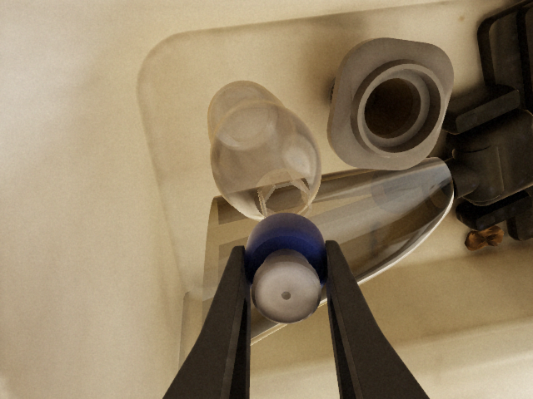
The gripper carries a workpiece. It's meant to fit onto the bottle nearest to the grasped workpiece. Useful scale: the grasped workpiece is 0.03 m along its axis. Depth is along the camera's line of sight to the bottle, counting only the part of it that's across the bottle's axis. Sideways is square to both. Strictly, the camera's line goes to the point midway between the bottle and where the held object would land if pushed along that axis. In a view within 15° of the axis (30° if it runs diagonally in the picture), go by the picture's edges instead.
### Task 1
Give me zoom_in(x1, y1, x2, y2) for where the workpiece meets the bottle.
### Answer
zoom_in(180, 150, 370, 340)
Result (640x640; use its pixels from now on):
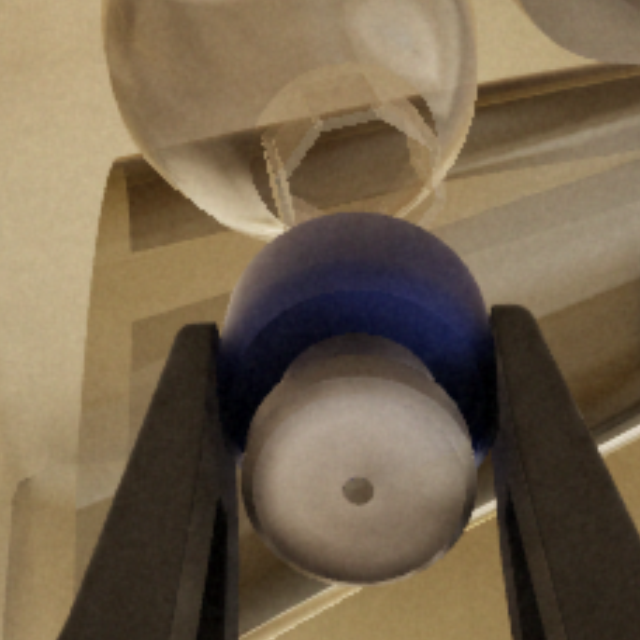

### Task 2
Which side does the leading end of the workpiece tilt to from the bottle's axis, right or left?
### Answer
Right

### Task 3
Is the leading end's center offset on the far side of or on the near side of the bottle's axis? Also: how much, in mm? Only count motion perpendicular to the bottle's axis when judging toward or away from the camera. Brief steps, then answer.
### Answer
Leading end at x=356, y=337, bottle at x=362, y=189
Gap along the axis ≈ 26.1 mm
Pushed straight on, it lands at x=313, y=224
Its miss has a component of 11.8 px to the far side
Scale that way ≈ 7.48 px/mm
Offset = 11.8 / 7.48 = 1.6 mm
=> Far side, 1.6 mm

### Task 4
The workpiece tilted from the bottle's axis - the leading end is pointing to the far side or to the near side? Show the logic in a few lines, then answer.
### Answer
Leading end at x=356, y=337
30 mm back along its center line: x=358, y=491
If it were straight, that would be at x=431, y=533
The difference has a component of 60.5 px to the near side
At about 10.11 px/mm, that's 60.5 / 10.11 = 6.0 mm
Its back end leans asin(6.0 / 30) = 12° that way, so its leading end points to the far side
=> Far side

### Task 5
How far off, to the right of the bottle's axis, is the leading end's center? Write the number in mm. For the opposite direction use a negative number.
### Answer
-7.0

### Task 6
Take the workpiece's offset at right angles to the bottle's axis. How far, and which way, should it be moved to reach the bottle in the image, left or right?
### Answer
7.0 mm right

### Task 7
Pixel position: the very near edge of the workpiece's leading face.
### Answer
x=307, y=220

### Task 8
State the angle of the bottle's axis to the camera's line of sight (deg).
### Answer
27°

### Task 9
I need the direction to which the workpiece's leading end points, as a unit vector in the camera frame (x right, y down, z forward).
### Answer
[0.04, -0.27, 0.96]
